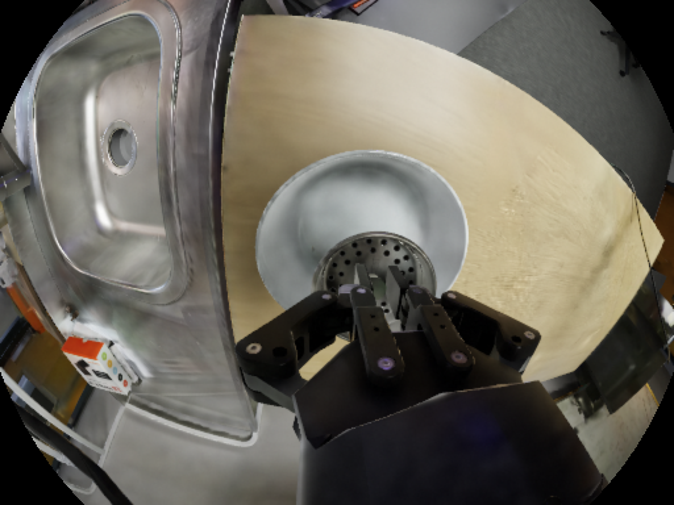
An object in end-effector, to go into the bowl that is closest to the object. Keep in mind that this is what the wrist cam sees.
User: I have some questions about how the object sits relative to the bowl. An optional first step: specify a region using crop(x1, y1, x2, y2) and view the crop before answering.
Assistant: crop(130, 90, 490, 450)
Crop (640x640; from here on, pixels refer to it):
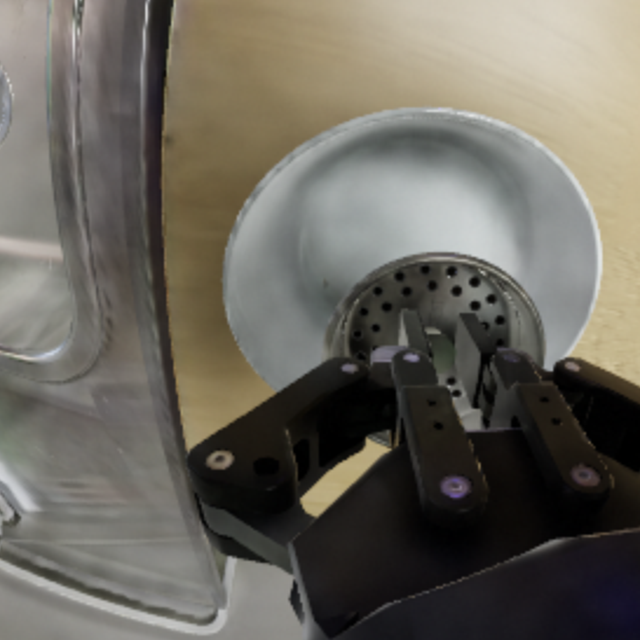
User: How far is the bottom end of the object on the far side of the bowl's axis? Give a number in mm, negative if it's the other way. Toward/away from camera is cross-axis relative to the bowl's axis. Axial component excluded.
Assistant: -3
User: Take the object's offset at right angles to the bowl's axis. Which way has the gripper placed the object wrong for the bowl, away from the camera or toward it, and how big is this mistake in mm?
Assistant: Toward the camera, 3 mm.
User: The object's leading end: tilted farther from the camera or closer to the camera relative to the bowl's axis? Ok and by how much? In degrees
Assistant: farther, 13°
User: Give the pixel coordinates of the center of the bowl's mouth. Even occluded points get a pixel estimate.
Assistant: (420, 308)
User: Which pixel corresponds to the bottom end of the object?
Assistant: (430, 338)
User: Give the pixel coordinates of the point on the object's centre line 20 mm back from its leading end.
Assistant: (435, 361)
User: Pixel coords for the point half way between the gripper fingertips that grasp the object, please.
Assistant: (436, 335)
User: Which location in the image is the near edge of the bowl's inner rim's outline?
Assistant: (375, 116)
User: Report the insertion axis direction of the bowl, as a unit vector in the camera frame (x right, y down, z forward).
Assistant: [-0.02, -0.52, 0.85]
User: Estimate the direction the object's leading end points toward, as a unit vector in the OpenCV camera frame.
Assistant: [0.04, -0.33, 0.94]
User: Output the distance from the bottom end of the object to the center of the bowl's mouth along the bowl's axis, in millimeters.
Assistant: 26 mm
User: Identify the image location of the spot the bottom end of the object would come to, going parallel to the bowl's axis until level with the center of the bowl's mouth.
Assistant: (422, 302)
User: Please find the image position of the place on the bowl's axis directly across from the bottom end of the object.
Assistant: (428, 344)
